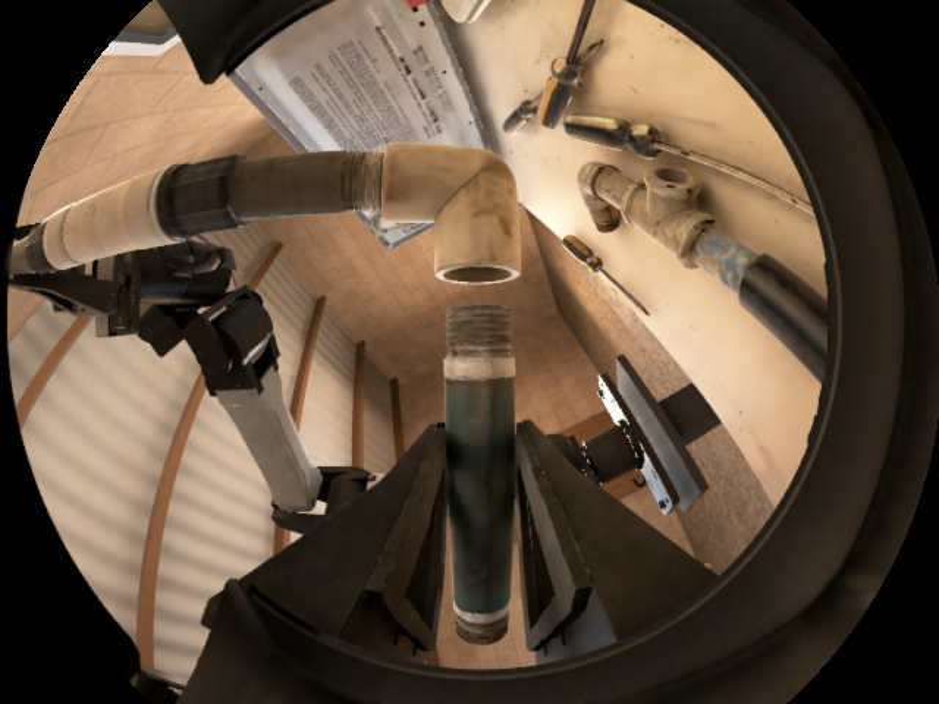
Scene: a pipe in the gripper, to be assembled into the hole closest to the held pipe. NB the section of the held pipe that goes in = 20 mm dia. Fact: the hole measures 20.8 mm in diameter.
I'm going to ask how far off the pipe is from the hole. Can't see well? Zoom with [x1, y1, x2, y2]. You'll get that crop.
[320, 220, 630, 530]
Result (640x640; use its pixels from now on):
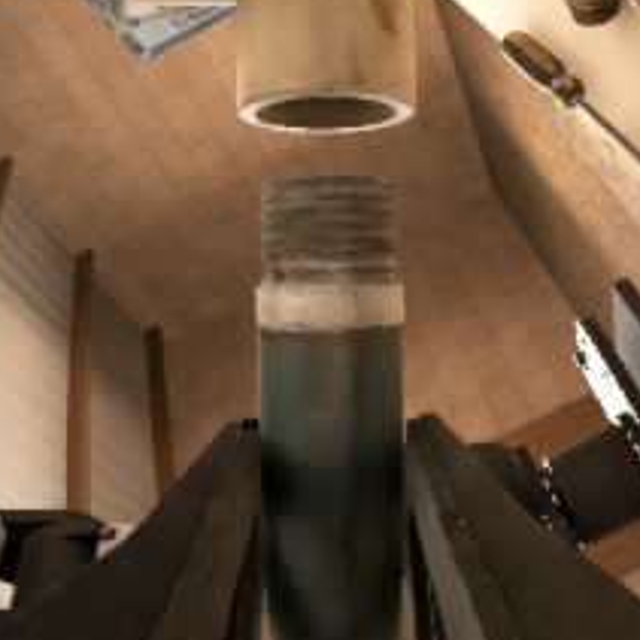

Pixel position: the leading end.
(327, 185)

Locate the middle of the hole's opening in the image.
(326, 114)

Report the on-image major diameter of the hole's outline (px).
138

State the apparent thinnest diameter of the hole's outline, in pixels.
31

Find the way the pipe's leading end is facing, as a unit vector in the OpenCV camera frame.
[-0.02, -1.00, 0.01]

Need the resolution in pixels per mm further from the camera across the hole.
1.5

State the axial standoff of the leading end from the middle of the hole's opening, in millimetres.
11.4

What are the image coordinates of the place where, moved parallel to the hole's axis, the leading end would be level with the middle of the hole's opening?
(326, 109)

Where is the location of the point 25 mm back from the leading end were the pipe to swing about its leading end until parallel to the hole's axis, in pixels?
(329, 357)

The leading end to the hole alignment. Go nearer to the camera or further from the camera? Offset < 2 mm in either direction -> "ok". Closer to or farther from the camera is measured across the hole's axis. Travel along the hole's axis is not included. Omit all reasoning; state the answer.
further

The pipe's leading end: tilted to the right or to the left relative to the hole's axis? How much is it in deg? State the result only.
0°

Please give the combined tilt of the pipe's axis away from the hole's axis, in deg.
1
